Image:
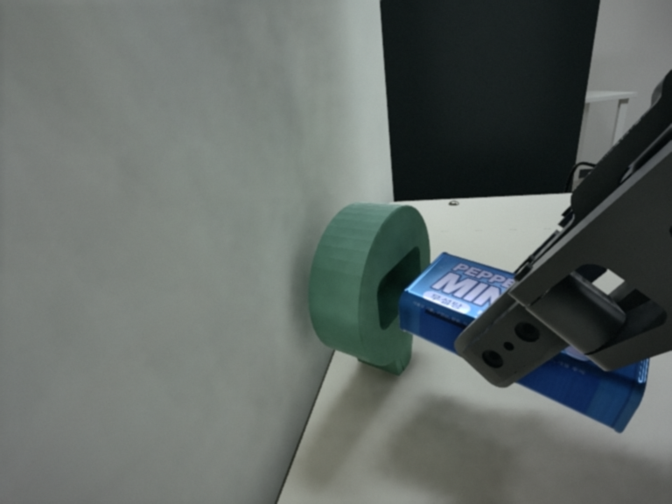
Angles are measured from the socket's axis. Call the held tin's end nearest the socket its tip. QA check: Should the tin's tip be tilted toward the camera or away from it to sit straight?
The tip should be tilted 3° toward the camera.
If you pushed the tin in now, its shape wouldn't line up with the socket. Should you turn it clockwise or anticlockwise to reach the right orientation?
Turn it clockwise.
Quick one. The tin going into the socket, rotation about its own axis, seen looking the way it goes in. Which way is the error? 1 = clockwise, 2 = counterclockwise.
2
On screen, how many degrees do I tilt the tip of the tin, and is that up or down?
9°, down
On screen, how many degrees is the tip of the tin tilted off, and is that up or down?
9°, up
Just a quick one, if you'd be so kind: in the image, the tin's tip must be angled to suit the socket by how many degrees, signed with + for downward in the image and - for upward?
+9°
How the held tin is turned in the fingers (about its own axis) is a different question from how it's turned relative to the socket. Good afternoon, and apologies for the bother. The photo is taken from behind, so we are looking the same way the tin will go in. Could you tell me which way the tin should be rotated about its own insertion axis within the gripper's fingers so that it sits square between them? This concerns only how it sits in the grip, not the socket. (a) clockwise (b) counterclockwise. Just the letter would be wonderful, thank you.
a
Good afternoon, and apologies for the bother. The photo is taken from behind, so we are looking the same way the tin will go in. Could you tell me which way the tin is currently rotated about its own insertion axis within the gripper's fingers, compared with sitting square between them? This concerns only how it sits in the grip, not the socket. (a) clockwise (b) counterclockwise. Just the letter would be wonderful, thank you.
b
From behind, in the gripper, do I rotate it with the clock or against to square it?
with
